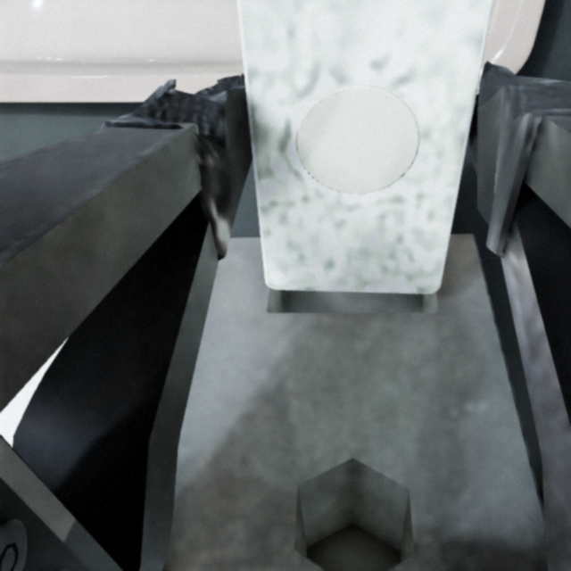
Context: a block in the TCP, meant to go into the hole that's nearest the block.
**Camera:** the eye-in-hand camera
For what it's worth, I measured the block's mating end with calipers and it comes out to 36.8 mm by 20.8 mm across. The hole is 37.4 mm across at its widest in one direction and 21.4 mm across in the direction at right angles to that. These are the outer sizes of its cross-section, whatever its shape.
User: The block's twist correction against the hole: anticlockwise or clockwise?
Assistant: The twist correction is anticlockwise.
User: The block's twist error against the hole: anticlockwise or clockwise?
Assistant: The twist error is clockwise.
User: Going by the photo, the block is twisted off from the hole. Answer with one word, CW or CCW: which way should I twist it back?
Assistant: CCW
